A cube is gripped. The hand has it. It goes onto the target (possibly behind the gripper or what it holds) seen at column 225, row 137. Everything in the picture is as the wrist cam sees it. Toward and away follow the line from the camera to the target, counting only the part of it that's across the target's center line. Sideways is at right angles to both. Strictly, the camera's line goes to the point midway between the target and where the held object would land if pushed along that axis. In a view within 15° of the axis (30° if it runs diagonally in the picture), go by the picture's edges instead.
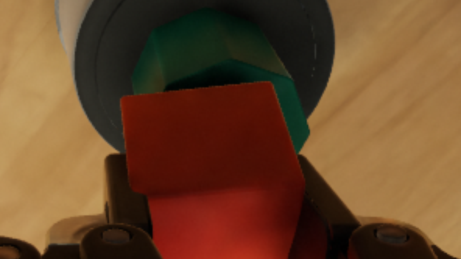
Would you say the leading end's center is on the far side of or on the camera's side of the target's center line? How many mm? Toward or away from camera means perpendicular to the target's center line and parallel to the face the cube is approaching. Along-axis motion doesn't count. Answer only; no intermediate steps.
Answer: Camera's side, 5.3 mm
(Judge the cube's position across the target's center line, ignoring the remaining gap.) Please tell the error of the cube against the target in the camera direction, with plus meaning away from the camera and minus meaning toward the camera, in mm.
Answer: -5.3 mm
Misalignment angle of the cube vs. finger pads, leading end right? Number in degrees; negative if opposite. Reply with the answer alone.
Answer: 0
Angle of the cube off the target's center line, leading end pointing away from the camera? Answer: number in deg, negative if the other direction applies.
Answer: -12
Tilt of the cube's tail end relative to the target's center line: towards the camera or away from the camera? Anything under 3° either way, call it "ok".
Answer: Away
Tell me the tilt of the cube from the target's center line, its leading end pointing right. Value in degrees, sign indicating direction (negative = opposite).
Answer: 4
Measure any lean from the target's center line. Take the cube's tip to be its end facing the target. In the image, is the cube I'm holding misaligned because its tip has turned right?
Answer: Yes
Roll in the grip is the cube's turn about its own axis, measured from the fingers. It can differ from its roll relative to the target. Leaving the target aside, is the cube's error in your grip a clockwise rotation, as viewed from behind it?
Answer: No
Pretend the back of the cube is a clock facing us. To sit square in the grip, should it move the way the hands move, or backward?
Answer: It should move the way the hands move, 7°.
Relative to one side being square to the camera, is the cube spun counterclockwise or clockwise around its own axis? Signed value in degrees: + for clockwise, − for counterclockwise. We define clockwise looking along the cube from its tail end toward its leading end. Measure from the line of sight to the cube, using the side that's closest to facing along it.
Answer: 8
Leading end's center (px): [195, 134]
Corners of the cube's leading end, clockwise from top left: [119, 93], [271, 77], [265, 172], [128, 185]
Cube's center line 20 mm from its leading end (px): [208, 195]
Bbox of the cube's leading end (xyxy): [119, 77, 271, 185]
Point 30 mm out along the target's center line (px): [251, 206]
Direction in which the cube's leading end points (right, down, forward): [0.02, -0.66, 0.75]
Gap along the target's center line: 4.0 mm
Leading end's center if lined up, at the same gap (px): [228, 145]
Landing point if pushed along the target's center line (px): [193, 127]
